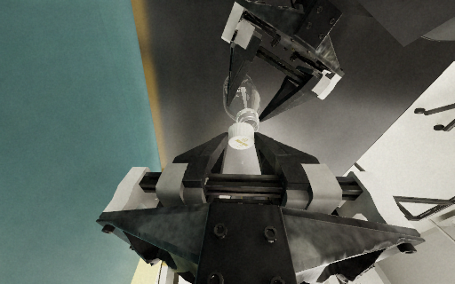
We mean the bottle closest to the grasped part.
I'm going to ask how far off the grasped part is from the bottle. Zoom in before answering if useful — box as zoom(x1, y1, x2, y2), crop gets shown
zoom(190, 70, 290, 170)
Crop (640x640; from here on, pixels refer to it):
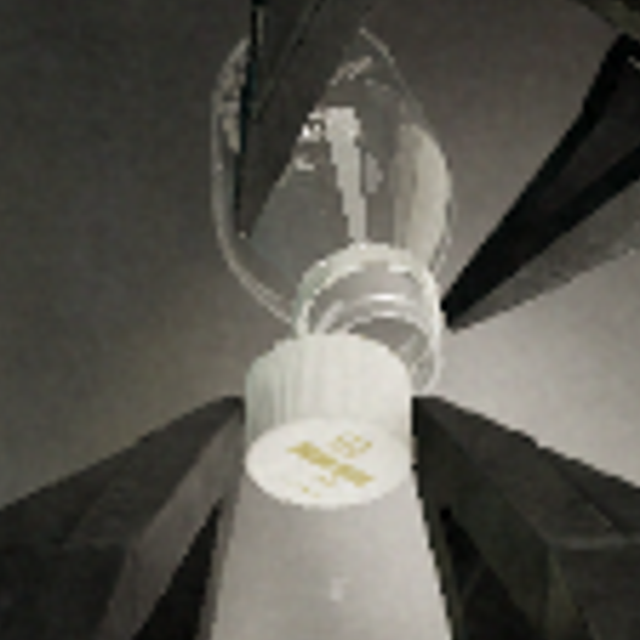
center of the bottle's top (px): (380,365)
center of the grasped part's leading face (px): (327,385)
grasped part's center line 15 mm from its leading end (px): (327,451)
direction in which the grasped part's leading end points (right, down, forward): [0.05, -0.83, 0.56]
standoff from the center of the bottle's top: 10 mm
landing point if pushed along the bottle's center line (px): (321,358)
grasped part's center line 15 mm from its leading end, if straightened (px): (336,431)
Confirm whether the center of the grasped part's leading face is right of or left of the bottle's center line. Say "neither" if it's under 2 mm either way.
left
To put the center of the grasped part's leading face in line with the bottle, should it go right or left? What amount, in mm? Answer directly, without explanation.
right, 11 mm
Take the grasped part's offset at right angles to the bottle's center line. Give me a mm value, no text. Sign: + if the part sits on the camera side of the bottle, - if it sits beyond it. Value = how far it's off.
5
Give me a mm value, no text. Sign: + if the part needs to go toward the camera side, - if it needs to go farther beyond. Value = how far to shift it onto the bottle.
-5
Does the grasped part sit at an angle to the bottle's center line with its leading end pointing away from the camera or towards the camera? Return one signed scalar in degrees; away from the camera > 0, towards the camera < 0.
-18
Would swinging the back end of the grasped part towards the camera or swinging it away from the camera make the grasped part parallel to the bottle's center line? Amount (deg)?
towards, 18°
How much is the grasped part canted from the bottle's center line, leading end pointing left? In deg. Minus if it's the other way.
-9
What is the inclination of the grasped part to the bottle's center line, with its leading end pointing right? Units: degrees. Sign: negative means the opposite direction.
+9
